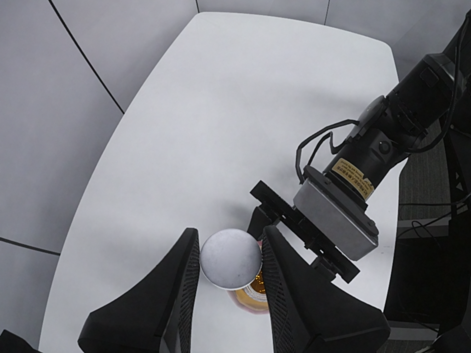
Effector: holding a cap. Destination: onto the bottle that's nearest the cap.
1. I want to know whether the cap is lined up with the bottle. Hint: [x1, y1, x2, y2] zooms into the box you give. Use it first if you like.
[140, 190, 300, 350]
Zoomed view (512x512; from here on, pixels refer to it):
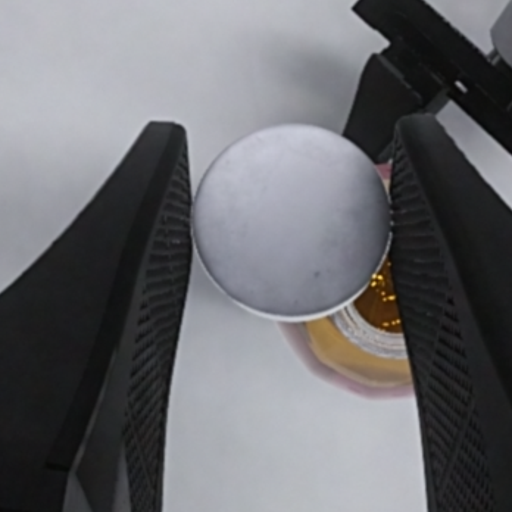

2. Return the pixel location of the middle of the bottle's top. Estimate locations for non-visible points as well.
(401, 288)

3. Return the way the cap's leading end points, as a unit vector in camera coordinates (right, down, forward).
[0.00, 0.50, 0.86]

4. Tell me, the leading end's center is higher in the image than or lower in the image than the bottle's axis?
higher

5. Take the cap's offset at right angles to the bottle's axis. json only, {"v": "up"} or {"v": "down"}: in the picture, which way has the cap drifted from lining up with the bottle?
{"v": "up"}

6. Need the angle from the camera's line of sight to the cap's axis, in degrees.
10 degrees

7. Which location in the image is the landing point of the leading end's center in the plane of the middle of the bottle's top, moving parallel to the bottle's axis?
(302, 235)

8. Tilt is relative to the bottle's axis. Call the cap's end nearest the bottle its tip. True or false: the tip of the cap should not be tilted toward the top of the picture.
False

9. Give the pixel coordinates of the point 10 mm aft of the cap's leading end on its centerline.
(291, 219)

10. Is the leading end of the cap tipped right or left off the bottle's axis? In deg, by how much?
left, 4 degrees

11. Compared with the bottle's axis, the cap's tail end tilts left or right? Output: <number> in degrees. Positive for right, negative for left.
4

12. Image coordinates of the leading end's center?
(292, 230)

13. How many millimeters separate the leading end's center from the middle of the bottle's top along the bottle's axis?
Hard to tell from nearly end-on: probably 10 to 26 mm. A look from the side would help.
